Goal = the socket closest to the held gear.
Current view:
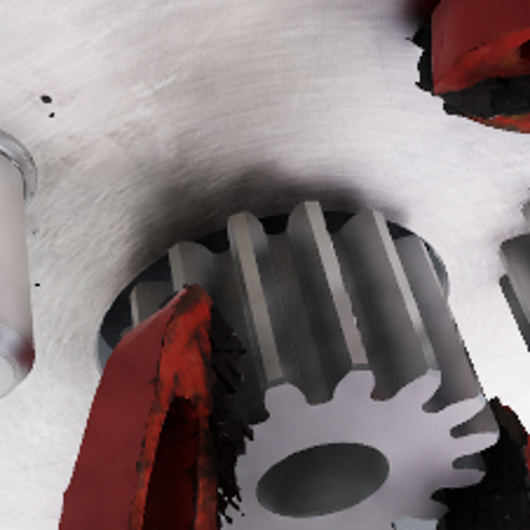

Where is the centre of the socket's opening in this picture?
(276, 331)

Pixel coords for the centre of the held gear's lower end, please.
(282, 316)

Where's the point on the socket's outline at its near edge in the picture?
(247, 223)

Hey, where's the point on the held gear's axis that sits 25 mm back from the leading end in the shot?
(322, 479)

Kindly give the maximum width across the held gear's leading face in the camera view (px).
318 px

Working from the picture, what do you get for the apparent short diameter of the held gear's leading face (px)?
201 px

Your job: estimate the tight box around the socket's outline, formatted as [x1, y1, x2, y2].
[98, 213, 445, 424]

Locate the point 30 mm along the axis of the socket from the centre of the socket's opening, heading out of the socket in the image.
(326, 527)

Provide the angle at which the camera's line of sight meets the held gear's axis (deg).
51 degrees

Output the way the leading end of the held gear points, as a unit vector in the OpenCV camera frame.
[-0.19, -0.70, 0.69]

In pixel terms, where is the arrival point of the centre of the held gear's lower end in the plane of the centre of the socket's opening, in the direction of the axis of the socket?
(275, 290)

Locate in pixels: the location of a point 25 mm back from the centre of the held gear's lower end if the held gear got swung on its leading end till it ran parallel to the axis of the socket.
(327, 487)

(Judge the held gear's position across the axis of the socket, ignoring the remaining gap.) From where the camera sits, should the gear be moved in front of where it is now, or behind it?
behind

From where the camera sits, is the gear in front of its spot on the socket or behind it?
in front

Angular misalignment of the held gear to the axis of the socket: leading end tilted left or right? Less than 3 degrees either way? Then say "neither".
neither

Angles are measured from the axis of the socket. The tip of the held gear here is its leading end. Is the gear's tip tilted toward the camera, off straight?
No.

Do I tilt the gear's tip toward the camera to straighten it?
Yes.
